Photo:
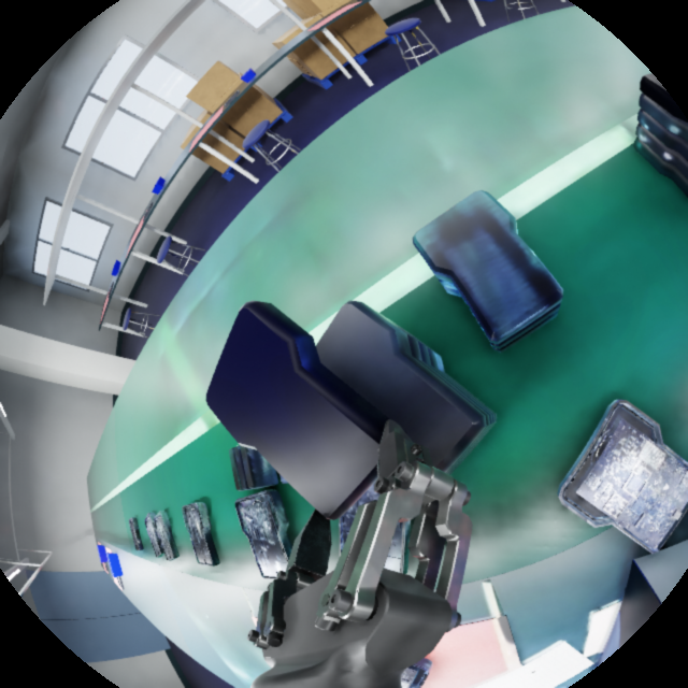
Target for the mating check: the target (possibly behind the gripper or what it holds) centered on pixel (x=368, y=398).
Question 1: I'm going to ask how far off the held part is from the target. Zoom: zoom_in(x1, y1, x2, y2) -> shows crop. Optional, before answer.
zoom_in(210, 150, 600, 540)
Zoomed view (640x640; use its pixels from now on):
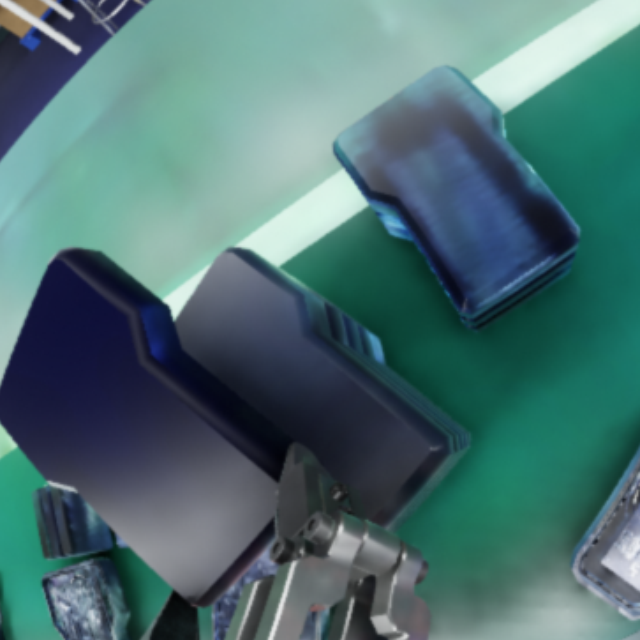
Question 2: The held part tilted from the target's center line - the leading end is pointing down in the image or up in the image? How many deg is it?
up, 14 degrees
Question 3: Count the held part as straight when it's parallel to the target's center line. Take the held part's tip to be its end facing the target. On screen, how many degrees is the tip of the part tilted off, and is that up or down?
14°, up
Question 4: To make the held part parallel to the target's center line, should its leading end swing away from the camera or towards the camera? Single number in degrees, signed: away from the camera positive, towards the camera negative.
-8
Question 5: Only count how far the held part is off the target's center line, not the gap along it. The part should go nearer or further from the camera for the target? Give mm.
Nearer, 41 mm.
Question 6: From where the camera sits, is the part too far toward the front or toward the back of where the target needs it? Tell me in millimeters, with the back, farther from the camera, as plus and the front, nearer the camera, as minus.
+41 mm
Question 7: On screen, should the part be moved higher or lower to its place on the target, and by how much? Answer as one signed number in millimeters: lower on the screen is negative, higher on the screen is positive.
+12 mm
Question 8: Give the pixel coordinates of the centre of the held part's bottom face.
(144, 426)
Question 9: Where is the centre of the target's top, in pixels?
(259, 407)
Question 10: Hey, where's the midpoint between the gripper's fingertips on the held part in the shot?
(239, 514)
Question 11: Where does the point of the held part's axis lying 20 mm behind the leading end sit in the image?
(115, 436)
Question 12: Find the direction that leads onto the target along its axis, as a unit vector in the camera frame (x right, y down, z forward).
[0.57, 0.22, 0.79]
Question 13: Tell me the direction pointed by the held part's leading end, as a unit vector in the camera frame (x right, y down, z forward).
[0.45, -0.02, 0.89]
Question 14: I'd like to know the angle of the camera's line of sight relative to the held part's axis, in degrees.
39 degrees
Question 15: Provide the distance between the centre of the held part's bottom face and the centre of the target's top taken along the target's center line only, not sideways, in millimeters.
26 mm
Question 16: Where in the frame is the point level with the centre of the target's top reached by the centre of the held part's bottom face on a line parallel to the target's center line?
(183, 428)
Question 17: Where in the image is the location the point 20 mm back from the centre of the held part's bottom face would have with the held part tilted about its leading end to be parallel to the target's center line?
(110, 424)
